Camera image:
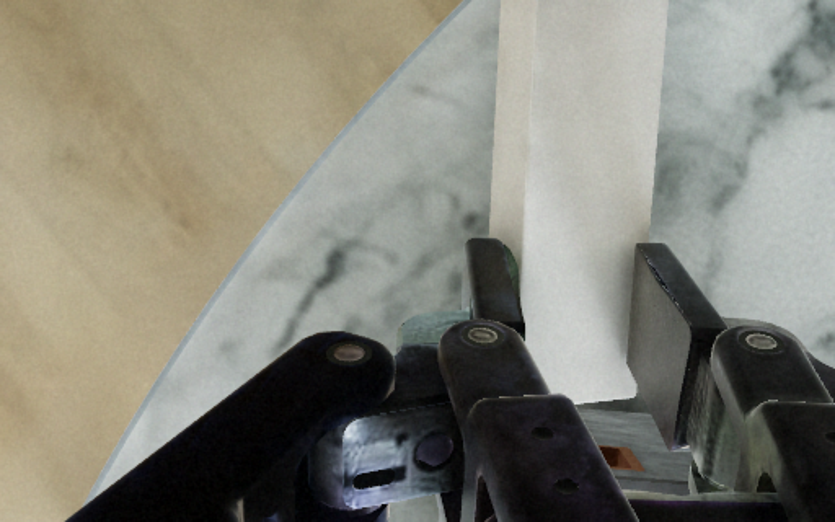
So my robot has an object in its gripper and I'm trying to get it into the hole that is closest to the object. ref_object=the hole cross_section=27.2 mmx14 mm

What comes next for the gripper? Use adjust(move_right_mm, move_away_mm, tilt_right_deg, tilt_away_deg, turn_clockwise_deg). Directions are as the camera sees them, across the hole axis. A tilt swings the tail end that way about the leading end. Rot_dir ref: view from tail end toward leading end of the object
adjust(0.5, 7.0, 1, 6, 25)
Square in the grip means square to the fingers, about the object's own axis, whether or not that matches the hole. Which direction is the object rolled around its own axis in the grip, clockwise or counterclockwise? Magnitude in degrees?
21 degrees counterclockwise
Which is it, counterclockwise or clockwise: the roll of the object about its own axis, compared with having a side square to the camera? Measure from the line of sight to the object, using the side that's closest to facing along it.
Counterclockwise
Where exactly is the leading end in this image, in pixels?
(558, 394)
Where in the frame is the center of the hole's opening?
(556, 452)
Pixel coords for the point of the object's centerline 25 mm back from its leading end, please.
(566, 264)
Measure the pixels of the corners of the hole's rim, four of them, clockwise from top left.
(486, 437), (618, 448), (632, 468), (489, 457)
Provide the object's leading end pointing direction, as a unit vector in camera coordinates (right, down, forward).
[-0.04, 0.98, 0.17]
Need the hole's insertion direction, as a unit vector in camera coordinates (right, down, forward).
[-0.07, 0.99, 0.07]
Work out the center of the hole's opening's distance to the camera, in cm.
18.6 cm
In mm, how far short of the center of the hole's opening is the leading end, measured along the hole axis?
13 mm
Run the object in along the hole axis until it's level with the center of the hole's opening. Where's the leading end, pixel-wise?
(552, 461)
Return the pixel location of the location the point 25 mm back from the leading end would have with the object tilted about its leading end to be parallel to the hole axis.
(569, 262)
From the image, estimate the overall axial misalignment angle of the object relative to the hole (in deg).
6
